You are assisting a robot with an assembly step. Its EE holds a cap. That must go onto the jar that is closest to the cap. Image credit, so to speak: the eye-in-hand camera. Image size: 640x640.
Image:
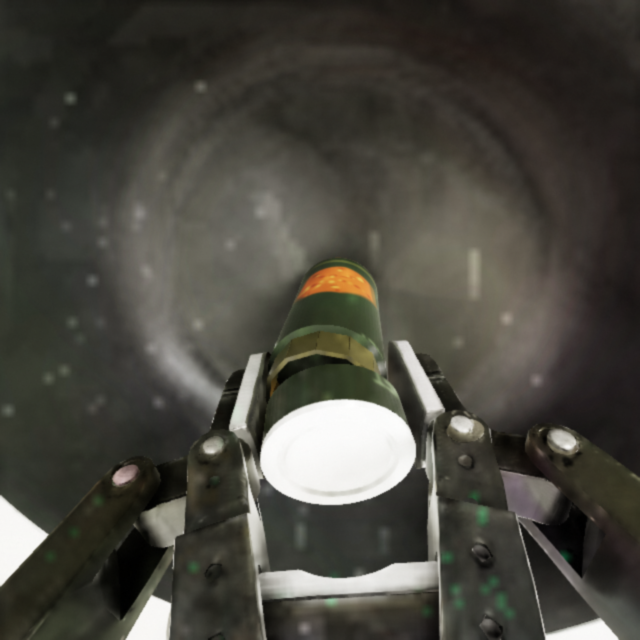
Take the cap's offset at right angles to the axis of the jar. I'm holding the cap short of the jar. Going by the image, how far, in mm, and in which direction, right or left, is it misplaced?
3.9 mm, right
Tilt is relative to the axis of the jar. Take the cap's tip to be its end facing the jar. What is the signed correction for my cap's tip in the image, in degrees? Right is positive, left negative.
9°
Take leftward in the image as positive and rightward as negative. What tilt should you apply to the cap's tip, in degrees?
-9°
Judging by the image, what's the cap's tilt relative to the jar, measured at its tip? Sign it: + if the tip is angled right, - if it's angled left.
-9°
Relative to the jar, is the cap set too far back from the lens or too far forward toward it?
Too far back from the lens, 1.8 mm.
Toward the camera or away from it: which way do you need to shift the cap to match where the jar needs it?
Toward
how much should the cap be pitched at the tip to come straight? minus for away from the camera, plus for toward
-3°
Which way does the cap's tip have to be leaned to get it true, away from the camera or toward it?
Away
